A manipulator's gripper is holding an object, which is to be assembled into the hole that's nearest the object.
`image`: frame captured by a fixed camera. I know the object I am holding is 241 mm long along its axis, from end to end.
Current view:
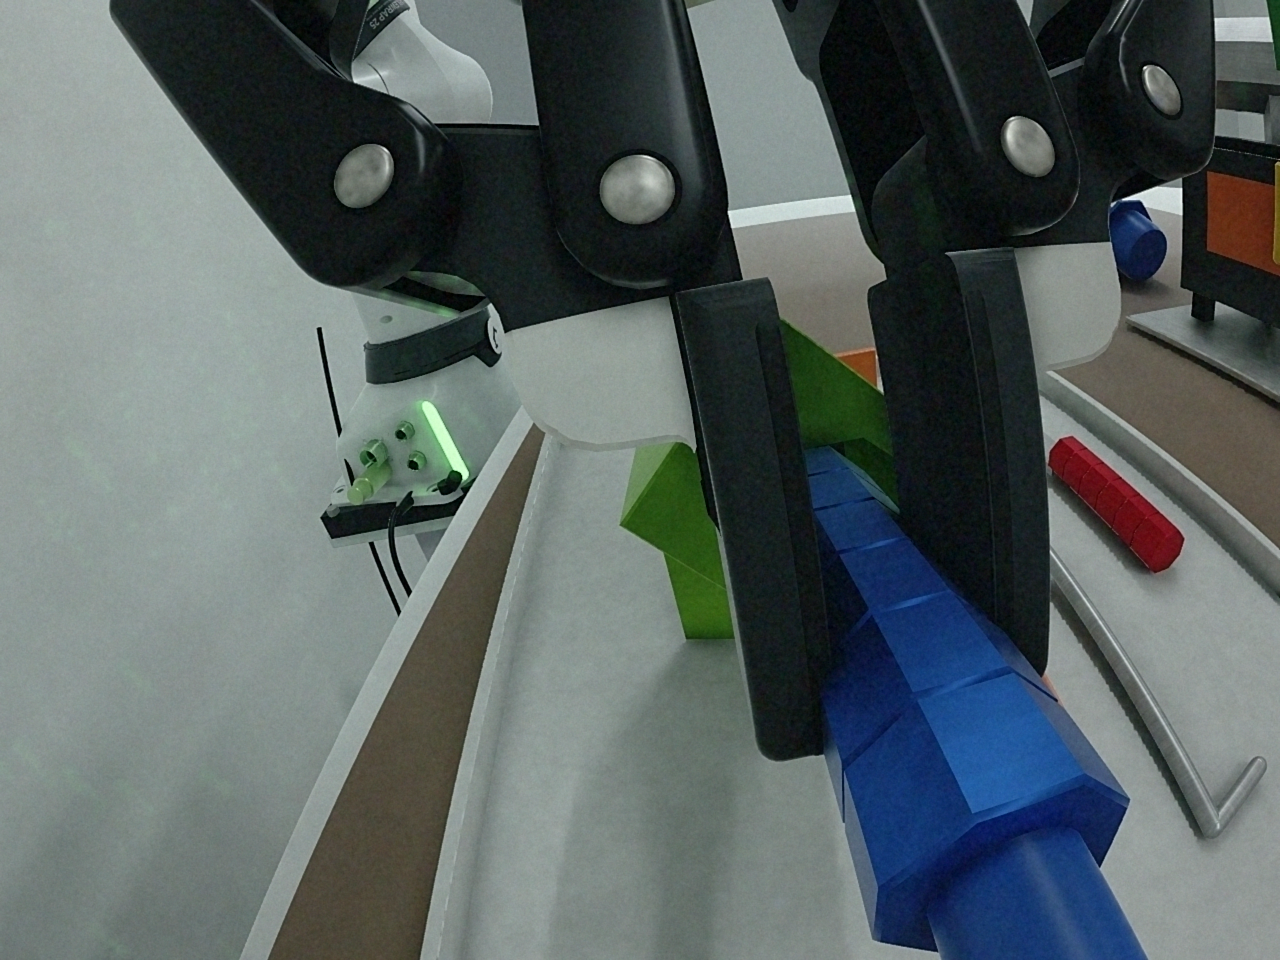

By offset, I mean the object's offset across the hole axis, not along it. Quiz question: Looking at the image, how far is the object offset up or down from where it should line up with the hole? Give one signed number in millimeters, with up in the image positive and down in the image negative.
+0.6 mm
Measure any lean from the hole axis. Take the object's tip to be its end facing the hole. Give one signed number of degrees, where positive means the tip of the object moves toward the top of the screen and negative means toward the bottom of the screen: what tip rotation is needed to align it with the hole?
-4
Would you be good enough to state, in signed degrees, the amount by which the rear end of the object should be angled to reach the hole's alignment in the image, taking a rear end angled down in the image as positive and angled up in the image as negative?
-4°
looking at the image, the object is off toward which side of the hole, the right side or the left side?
the left side
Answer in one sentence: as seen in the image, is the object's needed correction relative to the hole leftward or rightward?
Its needed correction is rightward.
